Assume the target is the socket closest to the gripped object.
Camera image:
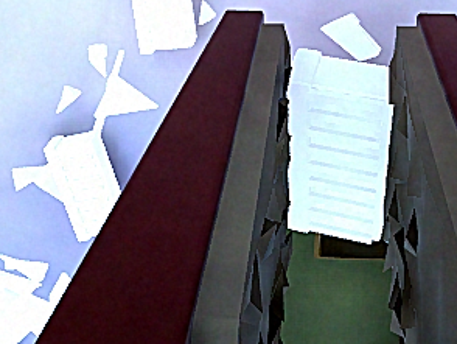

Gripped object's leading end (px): (337, 220)
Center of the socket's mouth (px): (363, 242)
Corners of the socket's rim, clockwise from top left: (319, 225), (406, 227), (411, 259), (318, 257)
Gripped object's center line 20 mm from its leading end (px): (342, 76)
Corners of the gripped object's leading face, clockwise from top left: (298, 191), (386, 210), (378, 250), (286, 230)
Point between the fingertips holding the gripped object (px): (337, 132)
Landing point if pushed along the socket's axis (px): (338, 290)
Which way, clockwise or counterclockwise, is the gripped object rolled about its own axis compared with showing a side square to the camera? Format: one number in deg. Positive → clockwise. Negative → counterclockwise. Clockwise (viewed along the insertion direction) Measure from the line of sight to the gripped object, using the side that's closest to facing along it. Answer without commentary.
+10
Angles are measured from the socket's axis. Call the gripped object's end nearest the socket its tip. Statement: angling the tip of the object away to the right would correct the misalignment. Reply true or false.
true
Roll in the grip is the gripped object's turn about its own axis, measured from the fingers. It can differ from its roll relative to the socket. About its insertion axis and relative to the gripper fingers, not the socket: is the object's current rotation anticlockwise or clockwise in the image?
clockwise
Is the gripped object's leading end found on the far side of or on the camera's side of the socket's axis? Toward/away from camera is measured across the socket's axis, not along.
Camera's side
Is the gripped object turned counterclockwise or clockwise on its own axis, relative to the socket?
Clockwise
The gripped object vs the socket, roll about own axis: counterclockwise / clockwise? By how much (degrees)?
Clockwise, 11°
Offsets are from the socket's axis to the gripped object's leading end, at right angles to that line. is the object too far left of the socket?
yes
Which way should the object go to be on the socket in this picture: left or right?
right
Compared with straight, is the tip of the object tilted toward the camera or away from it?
The tip is tilted 19° away from the camera.
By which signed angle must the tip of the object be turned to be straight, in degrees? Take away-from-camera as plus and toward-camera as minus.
-19°
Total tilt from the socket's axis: 19°
